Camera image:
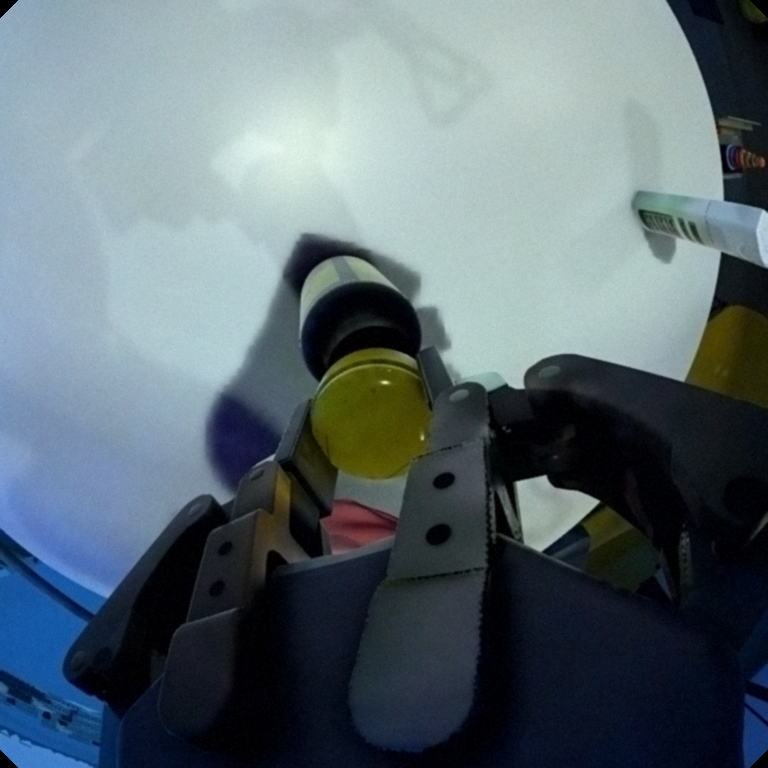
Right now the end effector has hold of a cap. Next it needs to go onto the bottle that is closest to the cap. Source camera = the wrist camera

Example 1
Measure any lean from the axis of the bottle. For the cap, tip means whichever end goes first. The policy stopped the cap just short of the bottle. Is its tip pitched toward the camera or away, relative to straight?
Its tip is pitched away from the camera.
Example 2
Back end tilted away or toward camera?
toward
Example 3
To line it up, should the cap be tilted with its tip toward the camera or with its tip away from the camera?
Tilt it 7° with its tip toward the camera.
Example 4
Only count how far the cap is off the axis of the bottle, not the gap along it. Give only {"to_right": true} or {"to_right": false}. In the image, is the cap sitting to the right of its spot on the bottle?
{"to_right": false}
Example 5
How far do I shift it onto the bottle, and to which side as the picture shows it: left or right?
3.1 mm to the right
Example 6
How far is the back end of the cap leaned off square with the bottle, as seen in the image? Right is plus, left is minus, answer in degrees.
-9°
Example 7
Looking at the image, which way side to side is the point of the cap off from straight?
Right
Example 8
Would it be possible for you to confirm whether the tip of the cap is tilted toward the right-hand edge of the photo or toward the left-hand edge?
It is tilted toward the right-hand edge.
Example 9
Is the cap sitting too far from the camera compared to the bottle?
Yes
